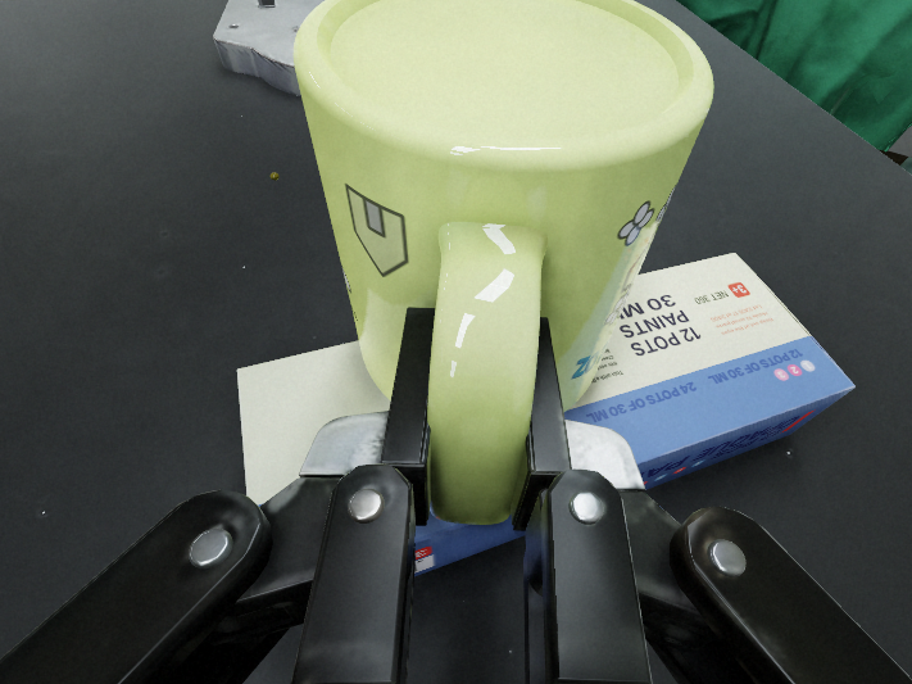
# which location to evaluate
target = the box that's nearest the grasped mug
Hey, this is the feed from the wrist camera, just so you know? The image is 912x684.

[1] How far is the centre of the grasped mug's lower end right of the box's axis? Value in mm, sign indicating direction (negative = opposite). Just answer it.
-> -31
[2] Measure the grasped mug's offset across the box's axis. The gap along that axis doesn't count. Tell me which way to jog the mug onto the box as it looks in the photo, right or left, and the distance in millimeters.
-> Right, 31 millimeters
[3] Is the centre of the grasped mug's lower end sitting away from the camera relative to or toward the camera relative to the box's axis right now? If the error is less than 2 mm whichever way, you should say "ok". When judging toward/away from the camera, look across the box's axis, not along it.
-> away
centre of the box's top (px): (562, 376)
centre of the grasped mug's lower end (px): (482, 328)
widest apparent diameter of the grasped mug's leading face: 240 px
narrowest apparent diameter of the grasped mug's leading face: 191 px
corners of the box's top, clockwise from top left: (234, 367), (737, 250), (861, 386), (251, 602)
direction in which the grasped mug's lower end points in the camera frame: [-0.07, 0.60, 0.80]
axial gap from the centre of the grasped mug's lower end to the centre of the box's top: 1 mm
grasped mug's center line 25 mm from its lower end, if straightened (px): (486, 280)
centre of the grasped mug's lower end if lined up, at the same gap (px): (563, 374)
